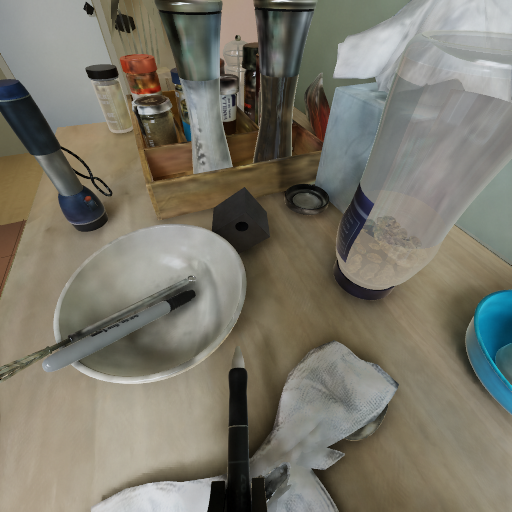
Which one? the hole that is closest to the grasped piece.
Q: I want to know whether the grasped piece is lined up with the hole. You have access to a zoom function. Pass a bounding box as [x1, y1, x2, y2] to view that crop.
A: [70, 210, 360, 500]
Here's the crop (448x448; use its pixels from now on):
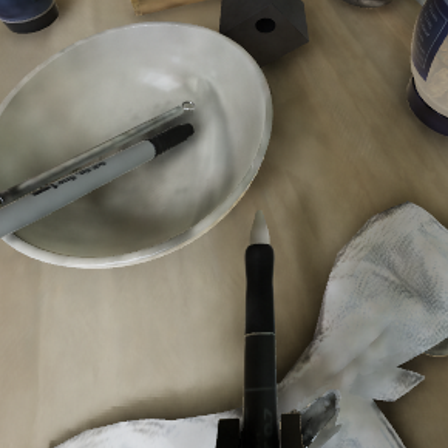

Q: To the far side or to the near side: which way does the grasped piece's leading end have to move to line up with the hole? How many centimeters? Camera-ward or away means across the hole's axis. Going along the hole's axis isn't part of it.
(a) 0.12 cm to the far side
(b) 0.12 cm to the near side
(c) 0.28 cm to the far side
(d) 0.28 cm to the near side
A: c

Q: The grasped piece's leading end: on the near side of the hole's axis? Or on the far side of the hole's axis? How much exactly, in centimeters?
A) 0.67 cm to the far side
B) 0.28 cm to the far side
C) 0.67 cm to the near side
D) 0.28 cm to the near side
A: D

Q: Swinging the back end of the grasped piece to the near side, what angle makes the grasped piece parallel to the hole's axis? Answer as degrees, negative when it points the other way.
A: 0

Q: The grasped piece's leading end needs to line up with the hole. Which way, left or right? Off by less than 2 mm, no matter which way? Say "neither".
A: Right

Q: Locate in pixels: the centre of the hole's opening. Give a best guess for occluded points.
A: (265, 25)

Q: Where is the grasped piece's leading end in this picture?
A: (259, 211)

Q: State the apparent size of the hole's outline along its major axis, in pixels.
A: 20 px

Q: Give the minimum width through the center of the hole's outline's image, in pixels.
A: 15 px

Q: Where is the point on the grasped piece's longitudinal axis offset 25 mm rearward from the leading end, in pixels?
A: (259, 273)

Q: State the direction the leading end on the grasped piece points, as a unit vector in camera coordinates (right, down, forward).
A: [-0.05, -0.75, 0.66]

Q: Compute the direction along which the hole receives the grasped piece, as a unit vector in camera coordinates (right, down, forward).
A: [-0.06, -0.75, 0.66]

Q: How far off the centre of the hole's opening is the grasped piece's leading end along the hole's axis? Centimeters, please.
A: 12.54 cm

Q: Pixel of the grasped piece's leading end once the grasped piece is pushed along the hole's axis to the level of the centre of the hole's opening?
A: (257, 22)

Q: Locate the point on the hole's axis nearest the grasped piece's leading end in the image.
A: (271, 212)
